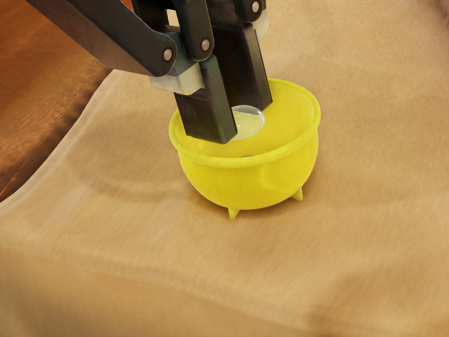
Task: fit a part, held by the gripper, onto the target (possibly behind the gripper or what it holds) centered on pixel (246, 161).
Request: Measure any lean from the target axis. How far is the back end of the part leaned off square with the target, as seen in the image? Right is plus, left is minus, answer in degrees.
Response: -3°
